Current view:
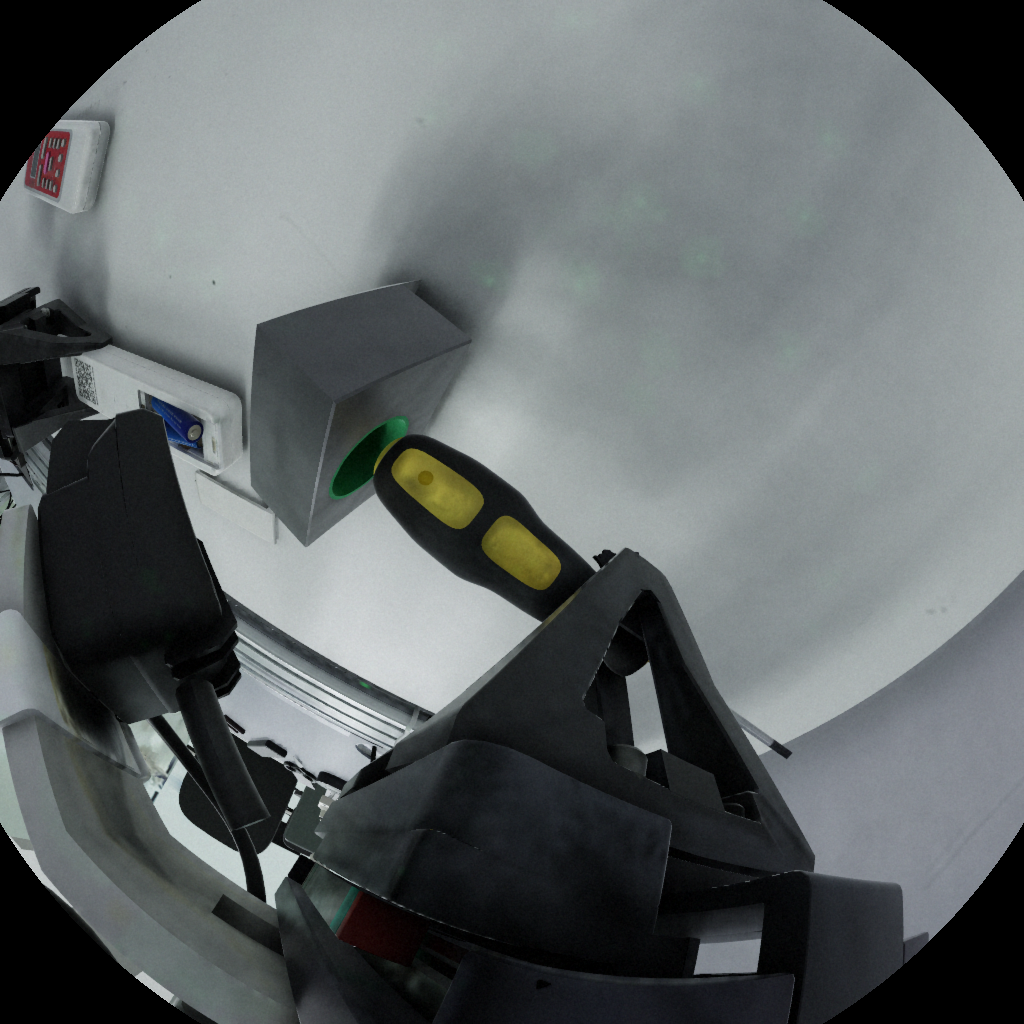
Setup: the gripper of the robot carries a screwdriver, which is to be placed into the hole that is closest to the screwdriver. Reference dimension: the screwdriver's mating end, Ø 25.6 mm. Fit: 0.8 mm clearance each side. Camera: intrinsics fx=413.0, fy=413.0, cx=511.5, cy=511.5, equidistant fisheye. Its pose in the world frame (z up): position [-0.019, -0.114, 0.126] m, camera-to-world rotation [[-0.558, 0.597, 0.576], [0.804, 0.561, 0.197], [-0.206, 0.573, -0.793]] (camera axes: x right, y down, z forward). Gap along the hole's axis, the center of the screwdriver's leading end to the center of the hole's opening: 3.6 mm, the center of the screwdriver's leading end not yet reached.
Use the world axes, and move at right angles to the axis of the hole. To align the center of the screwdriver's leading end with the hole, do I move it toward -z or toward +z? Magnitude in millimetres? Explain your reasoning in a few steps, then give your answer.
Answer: Move toward the bottom of the picture ≈ 3.8 mm, along [0.74, -0.15, 0.66]
Move away from the viewer ≈ 5.2 mm, along [0.67, 0.17, -0.72]
z: 3.8 × 0.66 + 5.2 × -0.72 = -1.2 mm
So: -z, 1.2 mm
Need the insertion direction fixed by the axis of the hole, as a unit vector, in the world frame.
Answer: [0.00, -0.97, -0.22]
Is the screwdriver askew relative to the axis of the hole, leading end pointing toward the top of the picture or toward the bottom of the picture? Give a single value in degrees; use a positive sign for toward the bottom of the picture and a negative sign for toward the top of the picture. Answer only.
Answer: 5
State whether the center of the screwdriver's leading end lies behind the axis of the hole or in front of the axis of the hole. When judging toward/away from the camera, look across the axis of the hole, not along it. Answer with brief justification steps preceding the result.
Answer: Leading end at x=384, y=452, hole at x=369, y=458
Gap along the axis ≈ 3.6 mm
Pushed straight in, it lands at x=375, y=443
Its miss has a component of 6.4 px toward the viewer
Scale that way ≈ 1.22 px/mm
Offset = 6.4 / 1.22 = 5.2 mm
So: In front
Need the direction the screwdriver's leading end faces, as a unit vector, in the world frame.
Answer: [0.08, -0.98, -0.19]
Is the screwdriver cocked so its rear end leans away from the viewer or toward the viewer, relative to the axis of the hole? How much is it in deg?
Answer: Toward, 1 deg
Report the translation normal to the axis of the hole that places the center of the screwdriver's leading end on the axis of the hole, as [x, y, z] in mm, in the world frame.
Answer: [6.3, 0.3, -1.2]
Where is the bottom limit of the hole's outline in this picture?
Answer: x=335, y=496
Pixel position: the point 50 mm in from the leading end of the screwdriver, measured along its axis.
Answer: x=540, y=574
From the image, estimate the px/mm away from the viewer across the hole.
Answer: 1.2
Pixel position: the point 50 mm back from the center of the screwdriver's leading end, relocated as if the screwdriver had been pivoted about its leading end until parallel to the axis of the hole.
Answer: x=529, y=586
